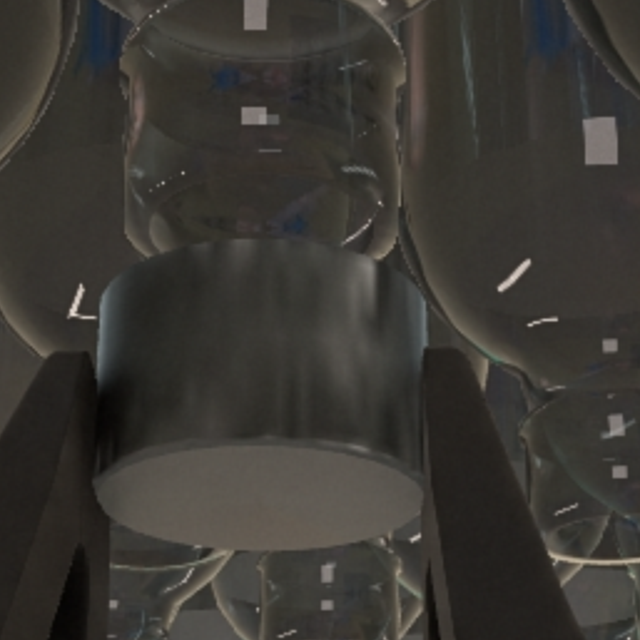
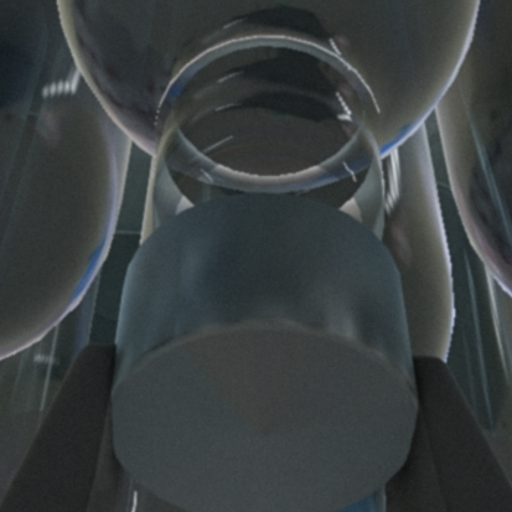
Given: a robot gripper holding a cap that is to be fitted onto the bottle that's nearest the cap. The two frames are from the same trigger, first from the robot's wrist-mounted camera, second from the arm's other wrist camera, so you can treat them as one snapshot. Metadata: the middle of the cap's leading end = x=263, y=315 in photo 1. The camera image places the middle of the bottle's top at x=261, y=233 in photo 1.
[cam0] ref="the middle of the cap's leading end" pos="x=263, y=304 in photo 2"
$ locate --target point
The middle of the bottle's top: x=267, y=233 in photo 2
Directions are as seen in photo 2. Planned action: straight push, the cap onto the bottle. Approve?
No. Shift the cap 2 mm to the near side. Then slide it straight on.
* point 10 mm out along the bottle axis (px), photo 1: x=261, y=334
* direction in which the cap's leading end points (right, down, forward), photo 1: [0.00, -0.93, 0.37]
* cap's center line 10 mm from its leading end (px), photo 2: x=263, y=378
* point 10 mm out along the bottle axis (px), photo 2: x=267, y=298
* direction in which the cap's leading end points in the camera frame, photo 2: [-0.01, -0.71, 0.70]
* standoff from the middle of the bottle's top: 9 mm
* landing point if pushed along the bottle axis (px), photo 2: x=263, y=245
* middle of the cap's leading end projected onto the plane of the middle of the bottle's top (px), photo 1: x=264, y=223
